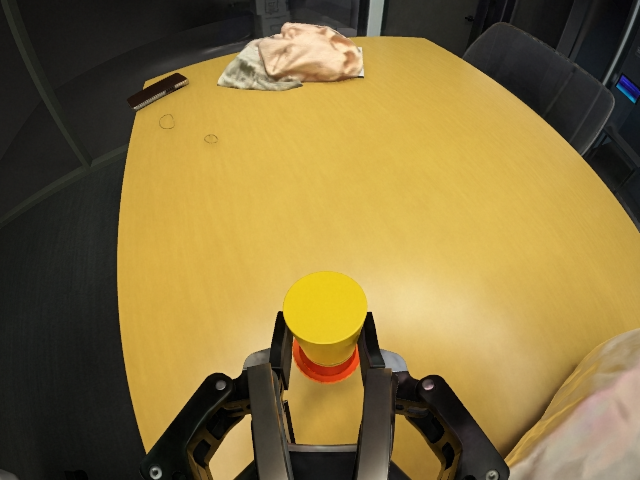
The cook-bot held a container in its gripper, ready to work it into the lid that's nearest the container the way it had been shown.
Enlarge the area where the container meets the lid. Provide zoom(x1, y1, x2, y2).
zoom(280, 290, 400, 410)
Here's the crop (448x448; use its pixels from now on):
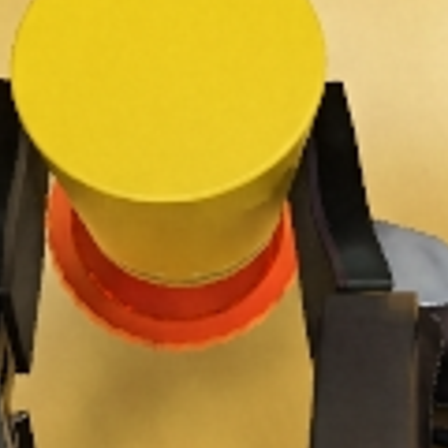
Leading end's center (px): (183, 193)
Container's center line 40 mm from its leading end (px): (170, 86)

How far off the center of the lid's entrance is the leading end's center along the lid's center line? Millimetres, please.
Unclear from nearly end-on: roughly 12 to 33 mm. A side view would settle it.
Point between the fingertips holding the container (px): (170, 120)
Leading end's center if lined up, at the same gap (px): (181, 202)
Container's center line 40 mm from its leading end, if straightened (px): (196, 137)

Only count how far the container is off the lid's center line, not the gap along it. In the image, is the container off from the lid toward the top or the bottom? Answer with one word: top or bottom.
top

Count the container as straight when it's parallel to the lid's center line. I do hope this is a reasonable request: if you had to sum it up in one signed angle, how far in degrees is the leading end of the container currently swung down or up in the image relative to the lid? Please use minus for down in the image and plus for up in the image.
-11°

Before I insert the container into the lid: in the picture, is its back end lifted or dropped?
Lifted
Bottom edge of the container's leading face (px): (183, 288)
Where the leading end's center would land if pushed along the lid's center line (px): (179, 209)
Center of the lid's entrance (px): (178, 217)
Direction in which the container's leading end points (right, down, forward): [0.07, 0.68, 0.73]

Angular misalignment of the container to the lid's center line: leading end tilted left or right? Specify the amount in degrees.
Right, 5 degrees

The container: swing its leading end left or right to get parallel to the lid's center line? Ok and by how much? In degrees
Left, 5 degrees
